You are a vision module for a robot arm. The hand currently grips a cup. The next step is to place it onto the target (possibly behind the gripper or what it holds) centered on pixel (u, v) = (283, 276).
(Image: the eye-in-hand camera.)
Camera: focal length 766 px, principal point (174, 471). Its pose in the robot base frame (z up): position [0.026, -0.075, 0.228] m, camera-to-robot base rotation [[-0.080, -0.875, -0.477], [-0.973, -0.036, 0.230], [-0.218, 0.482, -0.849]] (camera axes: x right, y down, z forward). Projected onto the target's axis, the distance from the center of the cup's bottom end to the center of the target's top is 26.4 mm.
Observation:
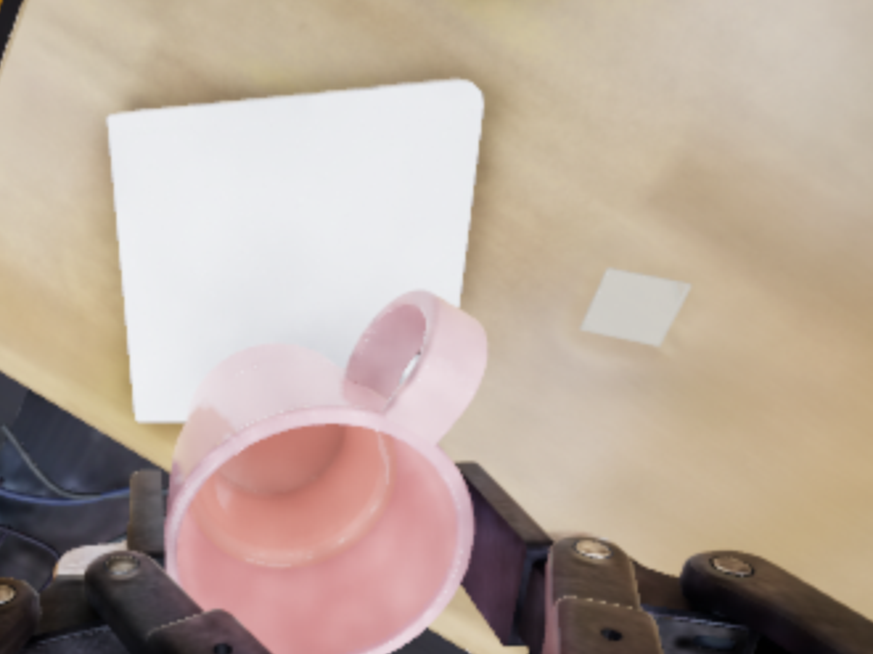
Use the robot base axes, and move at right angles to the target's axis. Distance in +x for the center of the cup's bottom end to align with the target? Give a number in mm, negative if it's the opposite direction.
+33.6
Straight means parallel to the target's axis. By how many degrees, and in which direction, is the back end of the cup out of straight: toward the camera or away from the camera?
6°, toward the camera
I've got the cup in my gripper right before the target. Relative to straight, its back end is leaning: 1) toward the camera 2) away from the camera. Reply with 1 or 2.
1
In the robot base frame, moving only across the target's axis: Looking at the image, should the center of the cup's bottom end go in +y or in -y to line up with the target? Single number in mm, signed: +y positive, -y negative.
-1.3
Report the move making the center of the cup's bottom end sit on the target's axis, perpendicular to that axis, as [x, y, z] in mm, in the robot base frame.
[33.6, -1.3, 0.0]
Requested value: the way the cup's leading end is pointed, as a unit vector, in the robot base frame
[-0.03, 0.25, -0.97]
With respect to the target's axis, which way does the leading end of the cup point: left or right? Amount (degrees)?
left, 13°
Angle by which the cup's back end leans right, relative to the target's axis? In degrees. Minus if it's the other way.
+13
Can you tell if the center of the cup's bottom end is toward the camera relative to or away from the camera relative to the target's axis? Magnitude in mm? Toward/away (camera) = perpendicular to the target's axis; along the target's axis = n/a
away, 32.6 mm
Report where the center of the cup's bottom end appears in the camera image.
(271, 424)
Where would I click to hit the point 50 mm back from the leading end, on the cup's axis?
(303, 515)
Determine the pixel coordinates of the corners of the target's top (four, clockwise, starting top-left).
(98, 108), (486, 78), (451, 428), (135, 421)
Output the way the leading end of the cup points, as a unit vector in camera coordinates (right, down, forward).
[-0.03, -0.45, 0.89]
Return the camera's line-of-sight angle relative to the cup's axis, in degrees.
25°
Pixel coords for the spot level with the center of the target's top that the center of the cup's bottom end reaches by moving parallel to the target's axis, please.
(280, 387)
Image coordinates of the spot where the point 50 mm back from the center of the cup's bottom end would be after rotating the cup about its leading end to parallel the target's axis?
(245, 522)
